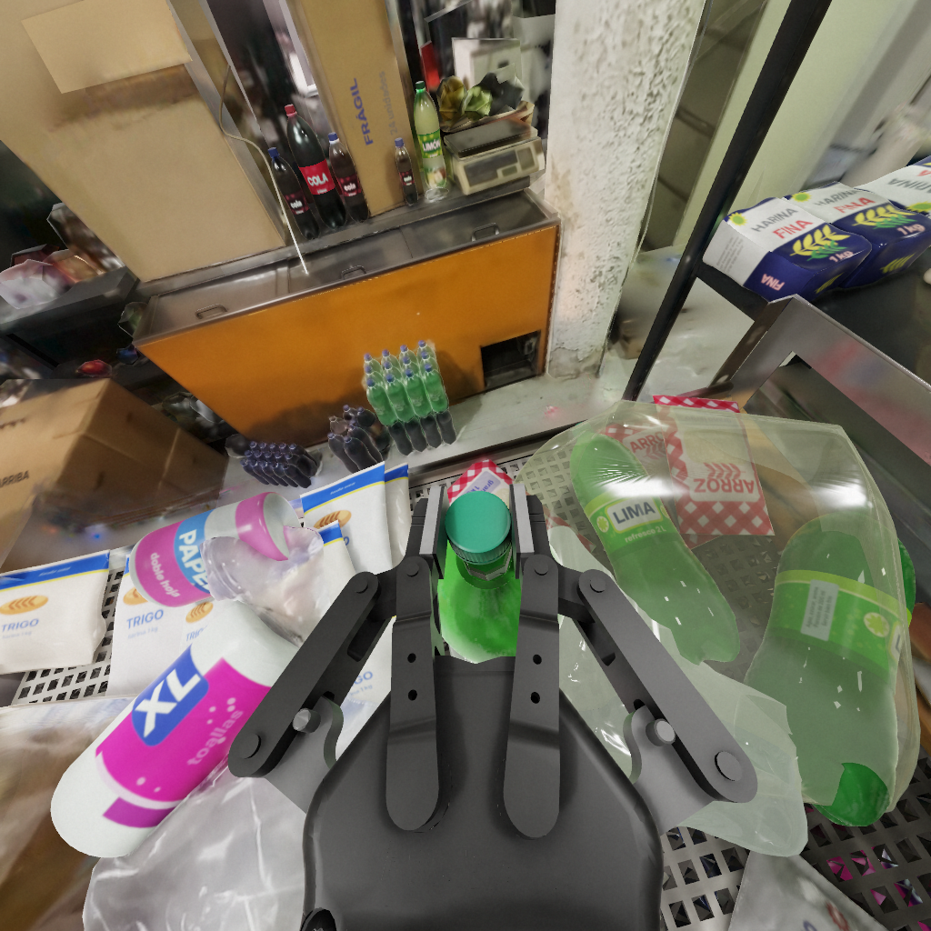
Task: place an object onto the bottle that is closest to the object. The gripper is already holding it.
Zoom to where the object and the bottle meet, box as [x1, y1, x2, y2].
[420, 490, 540, 610]
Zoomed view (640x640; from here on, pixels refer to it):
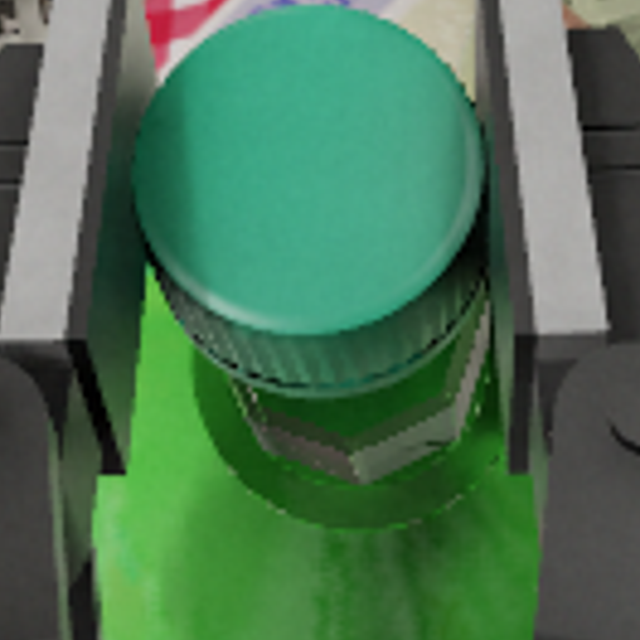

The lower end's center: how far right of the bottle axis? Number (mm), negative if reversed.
0.0

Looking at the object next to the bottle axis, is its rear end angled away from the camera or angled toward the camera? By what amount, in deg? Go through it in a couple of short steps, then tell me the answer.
If it were straight, the object would be seen about 20° from end-on
It's seen about 21° from end-on
Its rear end leans 21 - 20 = 1° away from the camera, so its lower end points toward the camera
=> away, 1 degree

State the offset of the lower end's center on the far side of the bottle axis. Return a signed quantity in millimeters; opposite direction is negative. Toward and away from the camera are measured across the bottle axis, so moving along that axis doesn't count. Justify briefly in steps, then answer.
Lower end at (321, 226), bottle at (344, 305)
Gap along the axis ≈ 2.3 mm
Pushed straight on, it lands at (323, 234)
Its miss has a component of 73.8 px away from the camera
Scale that way ≈ 10.57 px/mm
Offset = 73.8 / 10.57 = 7.0 mm
=> 7.0

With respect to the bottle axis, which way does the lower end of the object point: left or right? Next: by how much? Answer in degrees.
left, 1 degree
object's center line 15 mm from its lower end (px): (306, 163)
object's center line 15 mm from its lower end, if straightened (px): (304, 165)
